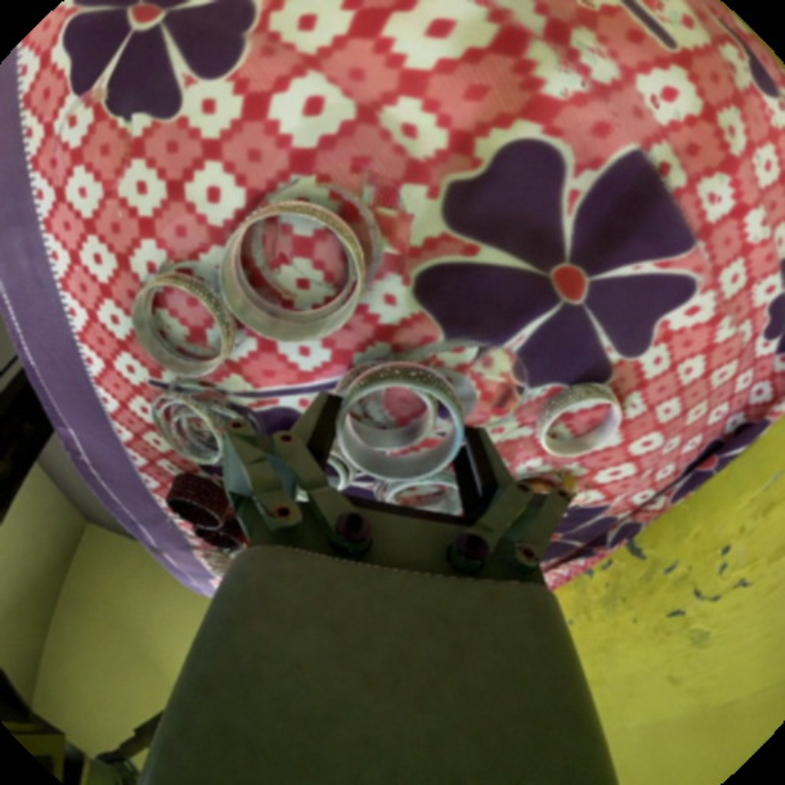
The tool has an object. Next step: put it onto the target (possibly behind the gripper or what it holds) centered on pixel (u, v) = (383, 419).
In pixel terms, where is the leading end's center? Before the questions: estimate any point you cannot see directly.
(400, 415)

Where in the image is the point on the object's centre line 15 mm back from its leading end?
(399, 432)

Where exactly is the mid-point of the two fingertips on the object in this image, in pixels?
(400, 421)

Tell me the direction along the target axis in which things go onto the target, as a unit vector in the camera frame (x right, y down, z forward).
[0.03, -0.68, 0.74]

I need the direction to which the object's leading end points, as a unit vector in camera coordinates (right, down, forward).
[0.05, -0.51, 0.86]

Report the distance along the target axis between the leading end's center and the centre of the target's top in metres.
0.014 m

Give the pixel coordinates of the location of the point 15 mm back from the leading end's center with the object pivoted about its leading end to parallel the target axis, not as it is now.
(400, 436)

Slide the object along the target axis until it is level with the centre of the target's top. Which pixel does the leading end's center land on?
(401, 397)

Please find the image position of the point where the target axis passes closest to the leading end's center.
(382, 437)

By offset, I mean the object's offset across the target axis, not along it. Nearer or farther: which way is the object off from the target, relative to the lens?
Nearer

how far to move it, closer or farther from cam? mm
farther, 19 mm

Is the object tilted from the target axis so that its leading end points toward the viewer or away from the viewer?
Away

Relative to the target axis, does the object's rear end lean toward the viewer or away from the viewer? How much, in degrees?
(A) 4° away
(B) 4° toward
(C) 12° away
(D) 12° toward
D

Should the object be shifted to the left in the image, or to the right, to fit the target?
It should be shifted to the left.

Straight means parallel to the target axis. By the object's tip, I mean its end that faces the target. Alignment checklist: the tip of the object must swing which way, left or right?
left

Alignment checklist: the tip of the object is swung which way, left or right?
right
